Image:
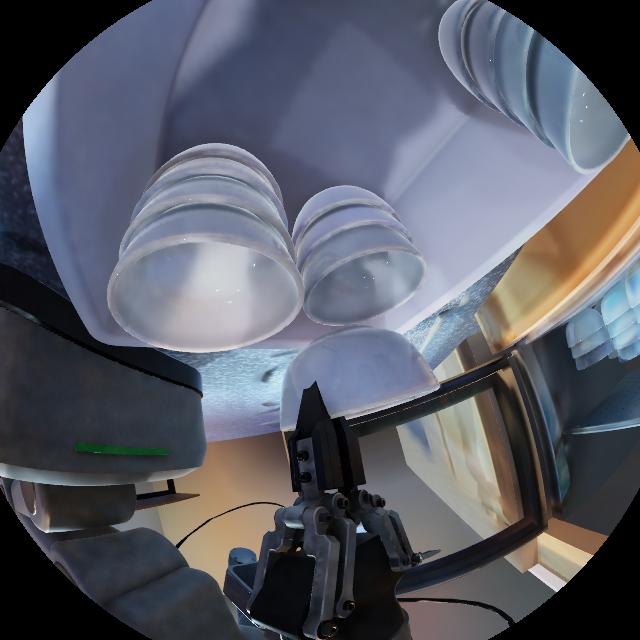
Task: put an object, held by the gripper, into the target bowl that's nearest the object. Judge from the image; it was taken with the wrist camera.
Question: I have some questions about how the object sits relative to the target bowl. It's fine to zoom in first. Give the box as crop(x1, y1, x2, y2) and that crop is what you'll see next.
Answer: crop(130, 160, 500, 530)
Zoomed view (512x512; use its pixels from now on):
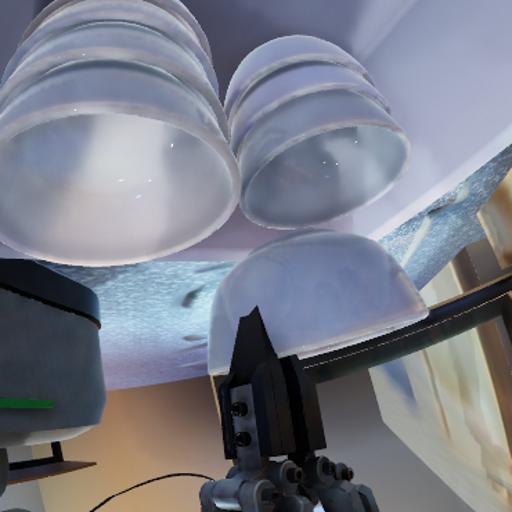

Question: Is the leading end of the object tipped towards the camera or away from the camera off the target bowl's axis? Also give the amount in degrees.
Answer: Towards, 1°

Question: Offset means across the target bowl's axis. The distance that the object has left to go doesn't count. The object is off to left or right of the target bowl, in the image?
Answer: Left

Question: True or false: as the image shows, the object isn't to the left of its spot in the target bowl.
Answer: False

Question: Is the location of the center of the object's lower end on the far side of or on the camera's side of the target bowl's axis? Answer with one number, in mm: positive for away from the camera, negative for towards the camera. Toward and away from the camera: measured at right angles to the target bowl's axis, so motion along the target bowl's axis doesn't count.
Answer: -11.8

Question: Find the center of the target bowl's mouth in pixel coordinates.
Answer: x=330, y=185

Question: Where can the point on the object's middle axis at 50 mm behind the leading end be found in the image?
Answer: x=318, y=342

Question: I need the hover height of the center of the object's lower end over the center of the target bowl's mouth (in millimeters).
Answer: 38.3 mm

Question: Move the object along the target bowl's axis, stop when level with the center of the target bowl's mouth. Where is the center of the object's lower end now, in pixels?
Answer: x=276, y=193
